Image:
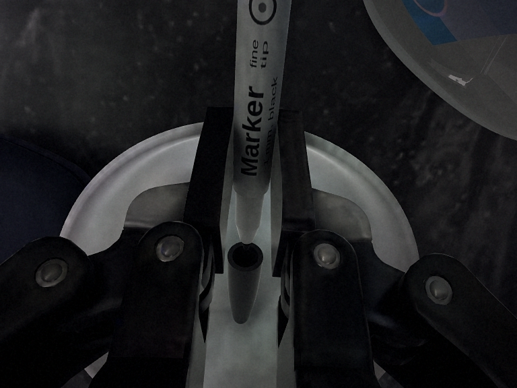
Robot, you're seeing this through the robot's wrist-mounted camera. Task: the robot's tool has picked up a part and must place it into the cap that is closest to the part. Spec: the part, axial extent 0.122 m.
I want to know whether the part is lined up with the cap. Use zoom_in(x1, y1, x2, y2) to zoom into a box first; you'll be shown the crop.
zoom_in(180, 200, 280, 300)
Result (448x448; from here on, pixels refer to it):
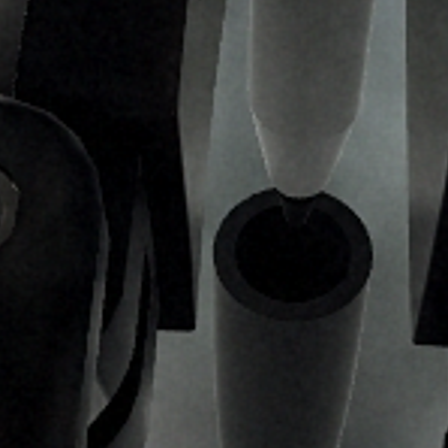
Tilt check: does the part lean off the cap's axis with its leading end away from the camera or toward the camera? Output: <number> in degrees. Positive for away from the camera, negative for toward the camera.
2
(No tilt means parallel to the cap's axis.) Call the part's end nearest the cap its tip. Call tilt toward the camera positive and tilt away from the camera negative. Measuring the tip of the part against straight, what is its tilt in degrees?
-2°
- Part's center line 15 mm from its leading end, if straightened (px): (304, 105)
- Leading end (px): (295, 222)
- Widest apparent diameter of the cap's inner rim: 116 px
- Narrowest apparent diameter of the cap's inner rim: 98 px
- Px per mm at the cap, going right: 12.4
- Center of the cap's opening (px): (292, 252)
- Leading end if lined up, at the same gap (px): (293, 246)
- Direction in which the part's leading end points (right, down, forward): [-0.07, 0.66, 0.75]
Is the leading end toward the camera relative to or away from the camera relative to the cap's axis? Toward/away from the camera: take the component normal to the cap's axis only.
Away
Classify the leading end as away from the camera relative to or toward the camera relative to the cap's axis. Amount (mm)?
2.3 mm away
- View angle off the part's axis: 33°
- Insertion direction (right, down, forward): [-0.07, 0.69, 0.72]
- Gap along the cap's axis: 0.8 mm
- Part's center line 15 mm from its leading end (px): (303, 111)
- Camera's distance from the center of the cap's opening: 13.9 cm
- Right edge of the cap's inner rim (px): (351, 256)
